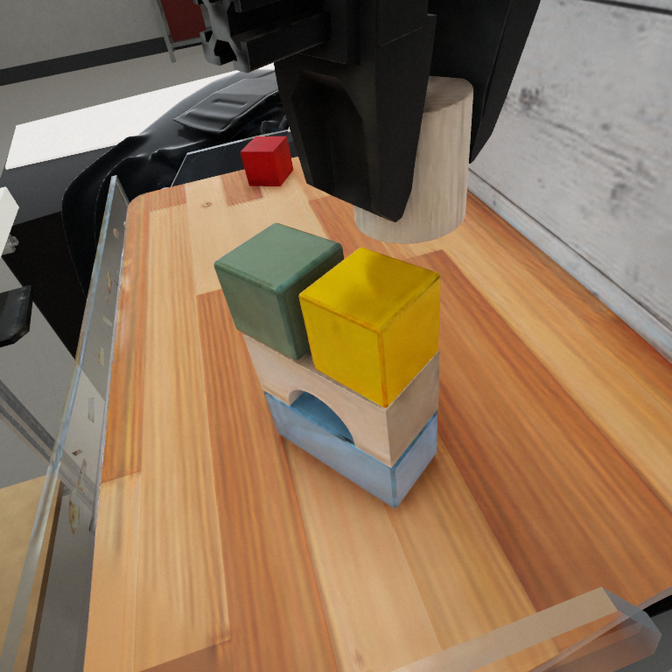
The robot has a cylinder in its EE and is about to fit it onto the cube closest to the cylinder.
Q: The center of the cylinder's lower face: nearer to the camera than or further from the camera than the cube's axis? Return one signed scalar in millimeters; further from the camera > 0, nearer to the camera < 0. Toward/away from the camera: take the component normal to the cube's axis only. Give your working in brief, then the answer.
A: Bottom at x=409, y=215, cube at x=368, y=283
Gap along the axis ≈ 13.0 mm
Pushed straight on, it lands at x=410, y=256
Its miss has a component of 23.1 px further from the camera
Scale that way ≈ 2.12 px/mm
Offset = 23.1 / 2.12 = 10.9 mm
Answer: 10.9
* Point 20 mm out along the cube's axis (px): x=362, y=215
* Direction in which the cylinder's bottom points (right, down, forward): [0.12, 0.73, 0.67]
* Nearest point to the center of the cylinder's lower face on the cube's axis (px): x=364, y=241
